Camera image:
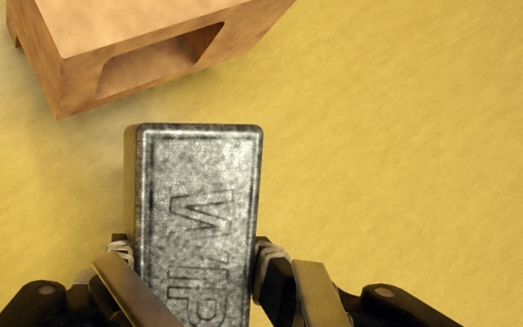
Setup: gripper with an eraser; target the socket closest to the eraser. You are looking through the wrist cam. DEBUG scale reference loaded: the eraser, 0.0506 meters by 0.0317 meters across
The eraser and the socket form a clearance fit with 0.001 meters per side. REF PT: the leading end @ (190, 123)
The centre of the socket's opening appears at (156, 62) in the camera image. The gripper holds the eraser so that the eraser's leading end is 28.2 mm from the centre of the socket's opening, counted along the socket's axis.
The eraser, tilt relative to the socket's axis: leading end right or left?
Right
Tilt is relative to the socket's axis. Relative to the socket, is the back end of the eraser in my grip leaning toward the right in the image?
No
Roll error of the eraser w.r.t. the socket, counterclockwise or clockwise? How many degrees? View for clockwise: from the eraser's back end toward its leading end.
Counterclockwise, 6°
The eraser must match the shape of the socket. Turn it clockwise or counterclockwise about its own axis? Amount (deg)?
Clockwise, 6°
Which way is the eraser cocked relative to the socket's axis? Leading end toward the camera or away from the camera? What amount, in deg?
Toward, 9°
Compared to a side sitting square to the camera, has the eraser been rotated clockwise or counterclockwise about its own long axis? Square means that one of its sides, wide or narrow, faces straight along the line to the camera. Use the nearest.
Clockwise
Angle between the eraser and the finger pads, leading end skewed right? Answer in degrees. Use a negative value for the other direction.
-1
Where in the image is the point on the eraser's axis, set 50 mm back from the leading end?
(185, 244)
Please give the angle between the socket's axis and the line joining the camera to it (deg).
70°
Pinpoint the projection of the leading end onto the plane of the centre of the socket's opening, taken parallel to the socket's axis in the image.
(160, 61)
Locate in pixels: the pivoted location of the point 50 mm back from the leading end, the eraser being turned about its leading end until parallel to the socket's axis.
(244, 237)
